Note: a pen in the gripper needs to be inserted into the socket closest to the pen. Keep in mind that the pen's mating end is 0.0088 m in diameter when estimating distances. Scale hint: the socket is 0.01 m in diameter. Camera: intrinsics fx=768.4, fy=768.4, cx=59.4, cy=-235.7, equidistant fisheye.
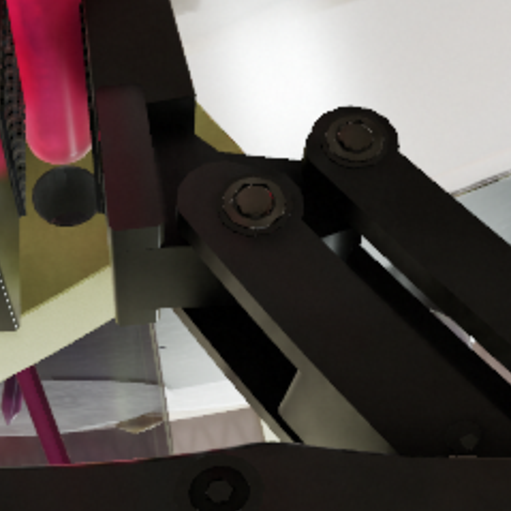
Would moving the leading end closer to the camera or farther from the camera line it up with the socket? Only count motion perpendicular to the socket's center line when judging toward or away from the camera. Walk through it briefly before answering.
Leading end at [61, 143], socket at [67, 195]
Gap along the axis ≈ 25.3 mm
Pushed straight in, it lands at [71, 217]
Its miss has a component of 22.5 px closer to the camera
Scale that way ≈ 5.74 px/mm
Offset = 22.5 / 5.74 = 3.9 mm
Answer: Farther
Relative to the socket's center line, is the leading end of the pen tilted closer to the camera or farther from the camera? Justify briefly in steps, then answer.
If it were straight, the pen would be seen about 28° from end-on
It's seen about 33° from end-on
Its tail end leans 33 - 28 = 5° farther from the camera, so its leading end points closer to the camera
Answer: Closer
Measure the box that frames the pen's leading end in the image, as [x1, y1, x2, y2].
[29, 117, 94, 169]
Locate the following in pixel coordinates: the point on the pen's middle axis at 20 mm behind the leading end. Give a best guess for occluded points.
[50, 41]
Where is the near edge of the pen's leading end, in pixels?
[65, 170]
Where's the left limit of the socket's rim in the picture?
[34, 199]
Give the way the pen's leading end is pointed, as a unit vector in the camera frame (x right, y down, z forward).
[0.06, 0.88, 0.48]
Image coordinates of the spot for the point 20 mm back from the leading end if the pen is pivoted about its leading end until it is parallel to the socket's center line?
[50, 55]
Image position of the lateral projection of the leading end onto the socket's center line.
[56, 117]
